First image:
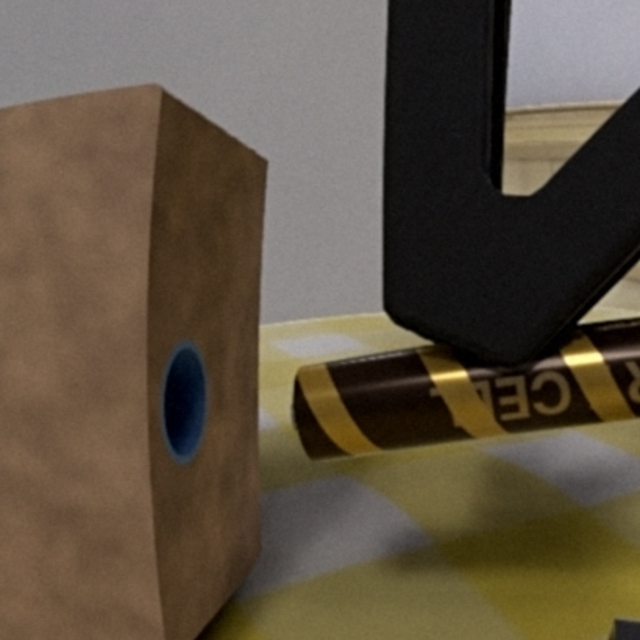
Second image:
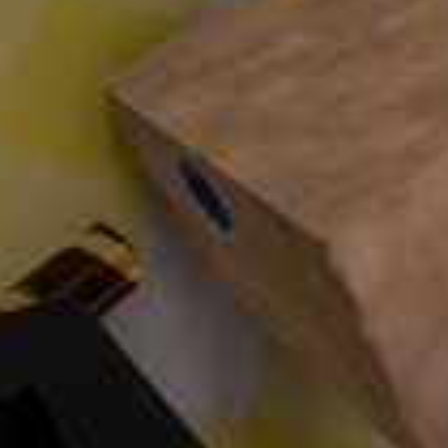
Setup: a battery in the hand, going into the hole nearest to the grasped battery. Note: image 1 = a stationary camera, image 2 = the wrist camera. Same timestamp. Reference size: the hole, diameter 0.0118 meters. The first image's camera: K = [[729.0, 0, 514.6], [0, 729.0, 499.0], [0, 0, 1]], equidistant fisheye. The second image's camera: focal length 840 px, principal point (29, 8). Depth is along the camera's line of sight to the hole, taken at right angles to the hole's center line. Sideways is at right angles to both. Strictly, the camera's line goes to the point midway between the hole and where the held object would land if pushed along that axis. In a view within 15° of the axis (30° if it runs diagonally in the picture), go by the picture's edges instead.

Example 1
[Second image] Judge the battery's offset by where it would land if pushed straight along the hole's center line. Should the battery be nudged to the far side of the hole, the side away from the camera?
No

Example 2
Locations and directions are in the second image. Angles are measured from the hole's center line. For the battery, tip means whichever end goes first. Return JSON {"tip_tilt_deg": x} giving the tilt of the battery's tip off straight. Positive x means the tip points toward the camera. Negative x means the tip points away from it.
{"tip_tilt_deg": -12}

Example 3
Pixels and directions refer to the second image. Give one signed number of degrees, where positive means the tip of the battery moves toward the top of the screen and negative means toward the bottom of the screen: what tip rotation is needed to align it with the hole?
-3

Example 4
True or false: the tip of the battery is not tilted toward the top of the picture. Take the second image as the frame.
False
